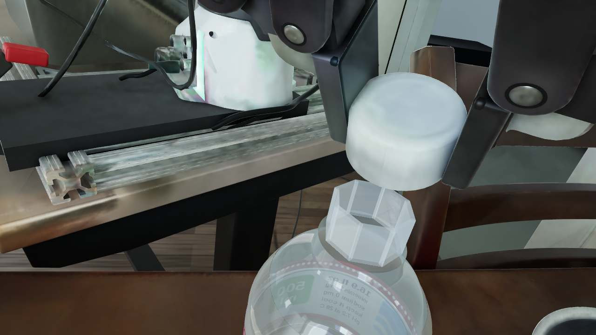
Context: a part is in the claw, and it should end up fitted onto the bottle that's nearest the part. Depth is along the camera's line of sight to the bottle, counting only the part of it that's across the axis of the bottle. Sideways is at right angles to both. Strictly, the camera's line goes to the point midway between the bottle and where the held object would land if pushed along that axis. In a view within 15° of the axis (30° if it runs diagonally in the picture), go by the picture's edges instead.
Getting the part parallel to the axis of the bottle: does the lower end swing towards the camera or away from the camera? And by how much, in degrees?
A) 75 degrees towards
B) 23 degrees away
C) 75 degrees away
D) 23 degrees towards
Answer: D
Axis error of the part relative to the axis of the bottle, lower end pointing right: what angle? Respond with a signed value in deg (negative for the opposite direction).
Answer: +4
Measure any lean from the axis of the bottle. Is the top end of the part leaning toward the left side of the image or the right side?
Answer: Left side
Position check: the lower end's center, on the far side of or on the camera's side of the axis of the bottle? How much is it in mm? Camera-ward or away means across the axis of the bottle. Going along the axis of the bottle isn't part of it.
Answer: far side, 9.3 mm
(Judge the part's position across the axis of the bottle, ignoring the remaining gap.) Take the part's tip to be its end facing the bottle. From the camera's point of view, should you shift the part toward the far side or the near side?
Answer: The near side
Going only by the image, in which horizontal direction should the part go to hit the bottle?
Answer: Leftward
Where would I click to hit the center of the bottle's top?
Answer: (374, 203)
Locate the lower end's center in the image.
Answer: (397, 149)
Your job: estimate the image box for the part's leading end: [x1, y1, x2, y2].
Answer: [345, 113, 452, 191]
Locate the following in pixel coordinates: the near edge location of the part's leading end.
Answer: (386, 189)
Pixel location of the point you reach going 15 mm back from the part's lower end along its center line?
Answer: (406, 110)
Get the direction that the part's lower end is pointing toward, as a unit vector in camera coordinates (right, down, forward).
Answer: [0.06, 0.63, 0.77]
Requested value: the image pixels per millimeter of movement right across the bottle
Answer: 3.6
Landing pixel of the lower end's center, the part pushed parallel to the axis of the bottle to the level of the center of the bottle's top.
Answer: (384, 189)
